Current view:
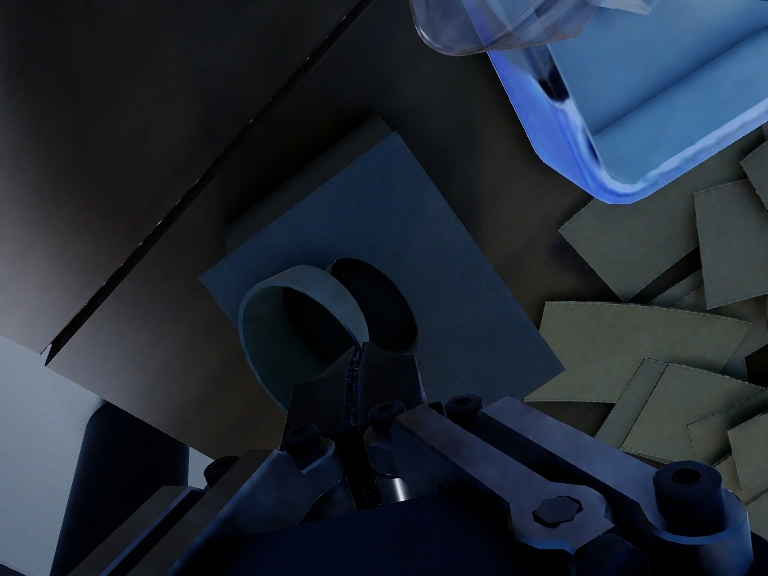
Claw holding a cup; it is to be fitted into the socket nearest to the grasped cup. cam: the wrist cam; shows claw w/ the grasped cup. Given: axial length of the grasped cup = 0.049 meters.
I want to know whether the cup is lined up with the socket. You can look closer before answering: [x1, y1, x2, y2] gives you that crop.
[150, 120, 480, 450]
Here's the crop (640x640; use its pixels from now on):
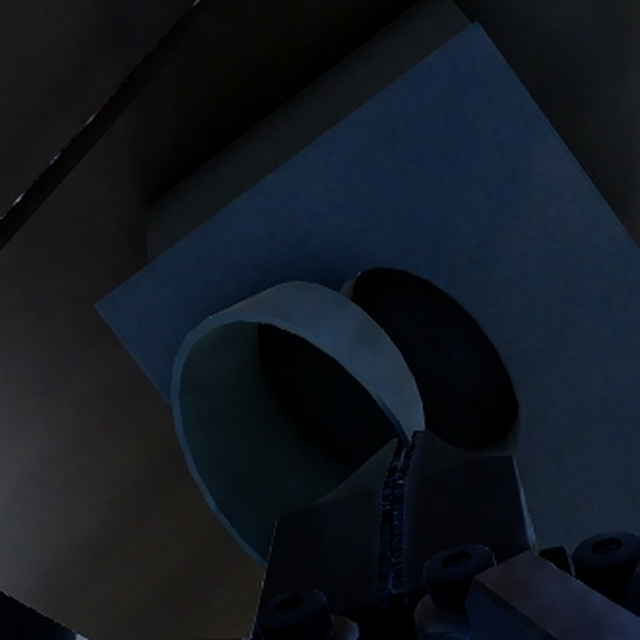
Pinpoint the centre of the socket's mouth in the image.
(425, 379)
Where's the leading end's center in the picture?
(340, 379)
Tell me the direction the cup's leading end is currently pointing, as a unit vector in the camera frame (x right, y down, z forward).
[0.02, -0.20, 0.98]
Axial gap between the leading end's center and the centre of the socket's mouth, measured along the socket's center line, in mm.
Can't tell exactly from nearly end-on: roughly 0 to 15 mm. A side view would help.
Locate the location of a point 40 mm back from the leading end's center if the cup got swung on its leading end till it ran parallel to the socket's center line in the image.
(302, 433)
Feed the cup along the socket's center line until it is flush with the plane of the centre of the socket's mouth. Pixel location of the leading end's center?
(346, 369)
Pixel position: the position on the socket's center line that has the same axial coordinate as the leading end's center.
(422, 390)
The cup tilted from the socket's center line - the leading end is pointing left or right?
Left
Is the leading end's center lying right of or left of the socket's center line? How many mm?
Left, 13 mm
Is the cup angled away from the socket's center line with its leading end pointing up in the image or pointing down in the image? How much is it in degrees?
Up, 3.2°
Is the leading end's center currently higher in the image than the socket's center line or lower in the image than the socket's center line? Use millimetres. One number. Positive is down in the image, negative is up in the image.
-2
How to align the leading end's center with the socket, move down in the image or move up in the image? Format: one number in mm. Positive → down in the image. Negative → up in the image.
2
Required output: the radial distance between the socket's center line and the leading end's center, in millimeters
13 mm
